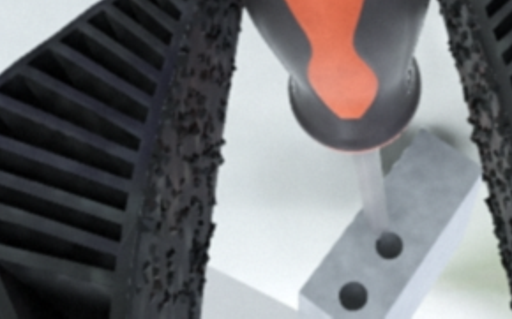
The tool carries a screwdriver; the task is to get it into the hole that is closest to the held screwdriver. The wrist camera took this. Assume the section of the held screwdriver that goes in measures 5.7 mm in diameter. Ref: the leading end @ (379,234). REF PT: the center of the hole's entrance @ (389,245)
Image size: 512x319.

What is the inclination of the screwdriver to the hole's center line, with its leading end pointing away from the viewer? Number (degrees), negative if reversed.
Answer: 8.5

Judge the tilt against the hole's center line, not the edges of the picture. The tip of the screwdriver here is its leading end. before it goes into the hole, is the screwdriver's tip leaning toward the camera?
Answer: no

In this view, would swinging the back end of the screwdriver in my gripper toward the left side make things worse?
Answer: Yes

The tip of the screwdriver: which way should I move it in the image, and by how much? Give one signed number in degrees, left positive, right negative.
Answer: 4.5°

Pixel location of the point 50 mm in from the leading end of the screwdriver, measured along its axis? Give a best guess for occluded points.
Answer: (369,173)

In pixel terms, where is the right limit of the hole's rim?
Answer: (403,248)

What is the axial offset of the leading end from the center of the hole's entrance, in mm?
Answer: 8.0 mm

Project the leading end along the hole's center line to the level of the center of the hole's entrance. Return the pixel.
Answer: (377,245)

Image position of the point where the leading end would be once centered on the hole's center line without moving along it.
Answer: (391,233)
